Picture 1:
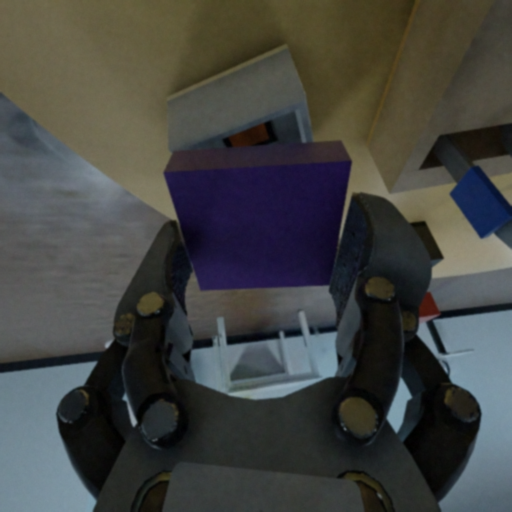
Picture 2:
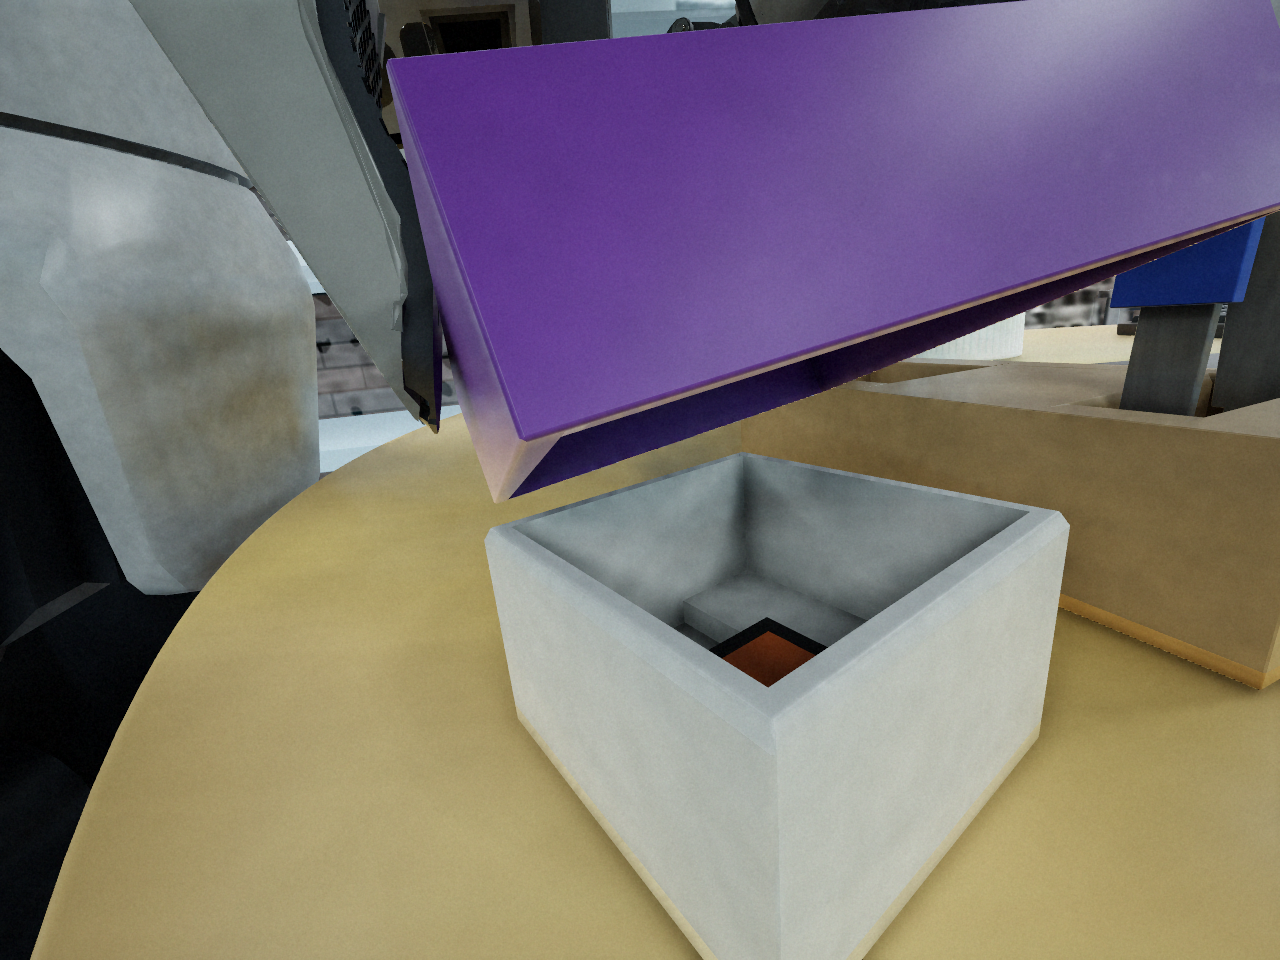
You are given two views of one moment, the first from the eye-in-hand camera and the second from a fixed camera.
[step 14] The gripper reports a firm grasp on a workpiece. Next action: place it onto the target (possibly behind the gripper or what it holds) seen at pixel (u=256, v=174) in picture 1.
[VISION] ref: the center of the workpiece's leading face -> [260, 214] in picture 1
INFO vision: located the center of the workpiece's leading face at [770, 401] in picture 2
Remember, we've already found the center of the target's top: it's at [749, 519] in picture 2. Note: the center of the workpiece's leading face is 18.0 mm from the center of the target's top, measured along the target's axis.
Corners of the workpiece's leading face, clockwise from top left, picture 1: [172, 150], [342, 139], [325, 261], [204, 266]
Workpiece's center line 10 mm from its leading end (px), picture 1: [261, 227]
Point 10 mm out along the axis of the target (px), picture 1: [260, 190]
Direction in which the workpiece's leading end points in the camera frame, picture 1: [0.01, -0.69, 0.72]
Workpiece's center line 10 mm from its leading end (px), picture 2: [742, 321]
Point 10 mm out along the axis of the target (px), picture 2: [747, 451]
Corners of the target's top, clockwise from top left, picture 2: [482, 527], [741, 450], [1070, 510], [773, 731]
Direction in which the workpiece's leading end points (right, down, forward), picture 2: [0.33, 0.94, 0.01]
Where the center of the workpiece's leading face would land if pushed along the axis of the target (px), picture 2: [773, 539]
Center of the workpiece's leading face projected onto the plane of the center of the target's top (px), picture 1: [254, 185]
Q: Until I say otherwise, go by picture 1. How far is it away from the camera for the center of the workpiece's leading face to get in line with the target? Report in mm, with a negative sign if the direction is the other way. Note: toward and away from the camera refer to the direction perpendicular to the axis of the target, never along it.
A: -7
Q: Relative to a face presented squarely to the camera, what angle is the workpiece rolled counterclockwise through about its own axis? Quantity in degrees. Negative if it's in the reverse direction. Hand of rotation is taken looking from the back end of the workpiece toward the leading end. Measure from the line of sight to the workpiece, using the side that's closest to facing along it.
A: 3
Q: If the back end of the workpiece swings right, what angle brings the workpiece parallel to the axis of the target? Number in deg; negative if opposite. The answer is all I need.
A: 6
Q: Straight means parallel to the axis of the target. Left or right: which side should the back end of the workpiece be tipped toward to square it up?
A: Right
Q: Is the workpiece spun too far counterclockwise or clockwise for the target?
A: Clockwise
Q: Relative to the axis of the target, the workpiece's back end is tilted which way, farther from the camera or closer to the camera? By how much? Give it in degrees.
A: 20° closer
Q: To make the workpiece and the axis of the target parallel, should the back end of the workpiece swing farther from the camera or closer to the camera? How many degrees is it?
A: 20° farther
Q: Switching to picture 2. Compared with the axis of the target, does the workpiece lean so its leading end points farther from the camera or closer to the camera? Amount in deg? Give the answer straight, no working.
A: 12° closer
